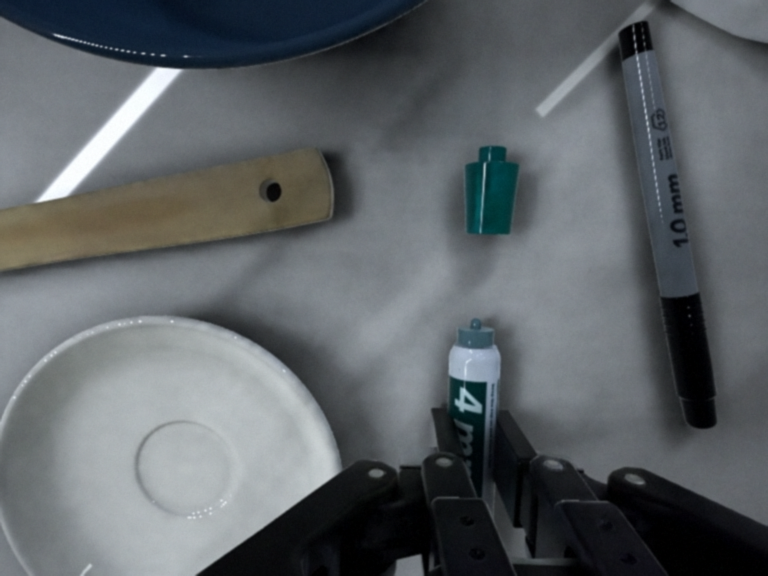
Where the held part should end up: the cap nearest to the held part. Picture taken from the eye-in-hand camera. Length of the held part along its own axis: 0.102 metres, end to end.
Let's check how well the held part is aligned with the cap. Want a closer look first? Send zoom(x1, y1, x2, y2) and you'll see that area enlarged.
zoom(350, 190, 600, 440)
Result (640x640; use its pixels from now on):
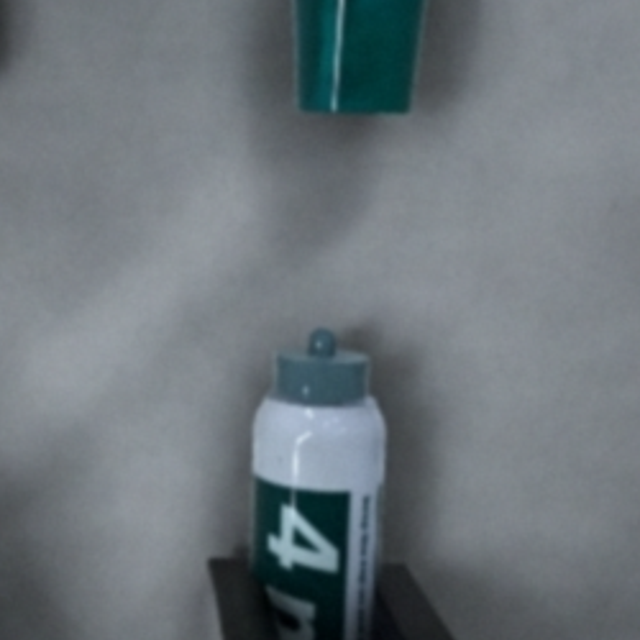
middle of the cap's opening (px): [353, 113]
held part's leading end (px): [322, 327]
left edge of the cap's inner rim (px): [301, 111]
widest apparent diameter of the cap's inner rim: 104 px
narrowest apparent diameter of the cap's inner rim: 1 px
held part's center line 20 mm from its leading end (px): [317, 473]
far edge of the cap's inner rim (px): [352, 113]
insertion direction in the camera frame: [0.03, -0.99, -0.13]
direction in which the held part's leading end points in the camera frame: [0.02, -1.00, -0.08]
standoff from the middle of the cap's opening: 28.9 mm
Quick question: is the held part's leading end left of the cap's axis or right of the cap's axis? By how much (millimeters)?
2.4 mm left
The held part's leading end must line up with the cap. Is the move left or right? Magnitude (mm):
2.4 mm right
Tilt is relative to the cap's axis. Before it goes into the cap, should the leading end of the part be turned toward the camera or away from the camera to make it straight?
toward
